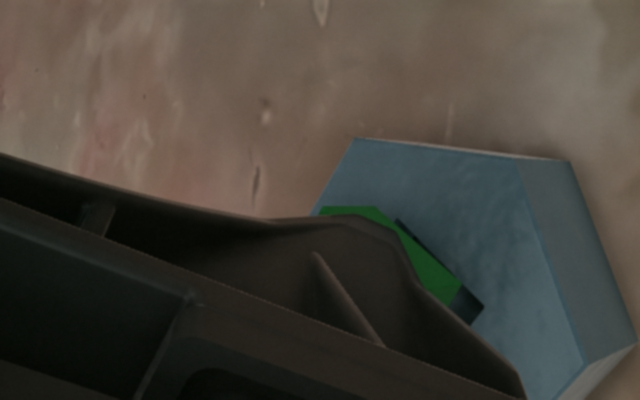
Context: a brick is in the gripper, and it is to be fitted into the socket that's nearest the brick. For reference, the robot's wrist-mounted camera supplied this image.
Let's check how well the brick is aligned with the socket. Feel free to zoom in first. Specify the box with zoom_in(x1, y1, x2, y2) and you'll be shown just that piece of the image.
zoom_in(180, 70, 510, 400)
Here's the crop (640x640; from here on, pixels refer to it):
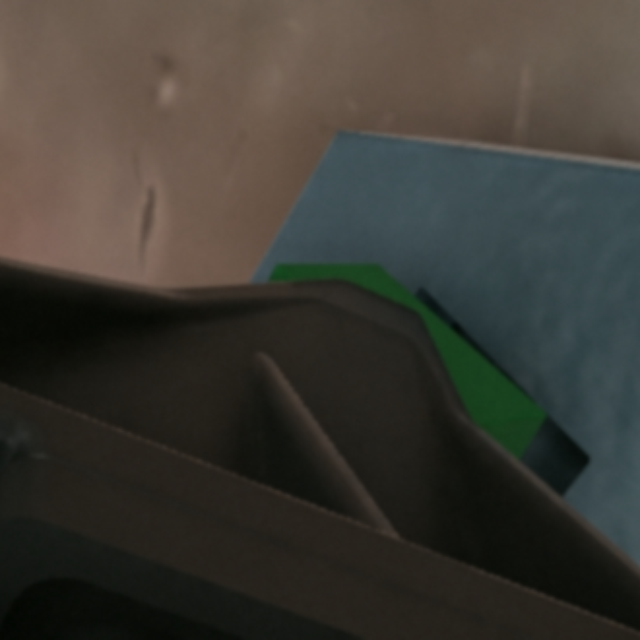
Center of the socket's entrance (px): (436, 459)
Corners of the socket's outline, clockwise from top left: (420, 285), (592, 459), (452, 635), (306, 459)
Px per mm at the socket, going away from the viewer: 6.1
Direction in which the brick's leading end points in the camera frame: [0.70, 0.00, 0.72]
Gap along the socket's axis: 6.9 mm
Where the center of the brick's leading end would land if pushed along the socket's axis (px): (433, 427)
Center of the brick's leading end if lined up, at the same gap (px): (405, 465)

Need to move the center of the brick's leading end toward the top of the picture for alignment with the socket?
No

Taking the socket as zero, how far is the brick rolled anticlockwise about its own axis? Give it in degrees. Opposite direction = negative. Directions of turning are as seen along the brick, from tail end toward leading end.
+5.0

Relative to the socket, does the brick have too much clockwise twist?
No.

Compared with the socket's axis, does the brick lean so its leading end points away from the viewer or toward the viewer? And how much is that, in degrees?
Toward, 1.2°

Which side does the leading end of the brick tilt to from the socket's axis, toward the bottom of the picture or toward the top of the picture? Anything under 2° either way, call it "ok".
ok
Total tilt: 1.8°
